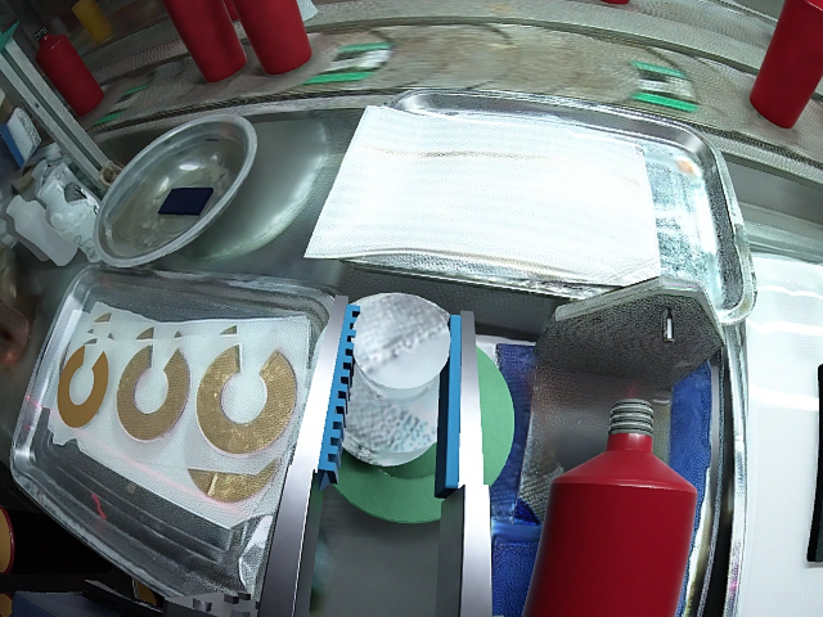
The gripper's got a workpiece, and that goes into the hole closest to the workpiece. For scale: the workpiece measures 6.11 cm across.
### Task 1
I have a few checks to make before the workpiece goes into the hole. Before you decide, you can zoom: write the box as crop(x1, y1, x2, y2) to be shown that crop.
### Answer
crop(190, 200, 580, 590)
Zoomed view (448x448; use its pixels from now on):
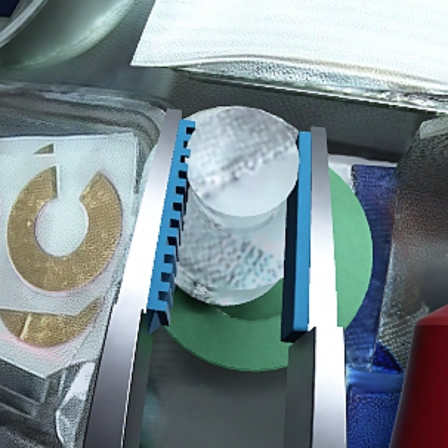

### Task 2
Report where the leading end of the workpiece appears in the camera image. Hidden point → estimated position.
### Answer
(225, 237)

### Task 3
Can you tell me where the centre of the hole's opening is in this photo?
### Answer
(252, 252)

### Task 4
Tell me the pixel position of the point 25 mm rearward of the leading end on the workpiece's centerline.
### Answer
(227, 227)

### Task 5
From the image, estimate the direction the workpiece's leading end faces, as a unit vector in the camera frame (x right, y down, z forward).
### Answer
[-0.09, 0.39, 0.91]

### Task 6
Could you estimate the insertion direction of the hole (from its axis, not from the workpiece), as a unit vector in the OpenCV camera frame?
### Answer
[0.14, 0.44, 0.89]

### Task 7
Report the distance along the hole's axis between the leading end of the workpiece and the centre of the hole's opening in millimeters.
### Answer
Can't tell exactly when looking along the axis: roughly 7 to 31 mm. A side view would help.

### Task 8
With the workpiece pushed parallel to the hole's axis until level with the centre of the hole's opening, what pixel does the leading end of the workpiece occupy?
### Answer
(231, 244)

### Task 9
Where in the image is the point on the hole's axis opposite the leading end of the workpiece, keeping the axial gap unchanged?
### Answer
(247, 246)

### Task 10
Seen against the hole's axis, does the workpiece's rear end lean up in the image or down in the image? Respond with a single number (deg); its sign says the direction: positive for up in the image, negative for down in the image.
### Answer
-3

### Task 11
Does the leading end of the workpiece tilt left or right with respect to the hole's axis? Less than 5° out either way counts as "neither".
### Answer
Left

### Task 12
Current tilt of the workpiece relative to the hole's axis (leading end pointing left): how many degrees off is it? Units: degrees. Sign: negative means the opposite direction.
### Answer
13

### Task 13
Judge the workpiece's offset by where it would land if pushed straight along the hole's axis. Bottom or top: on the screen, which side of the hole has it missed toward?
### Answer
top
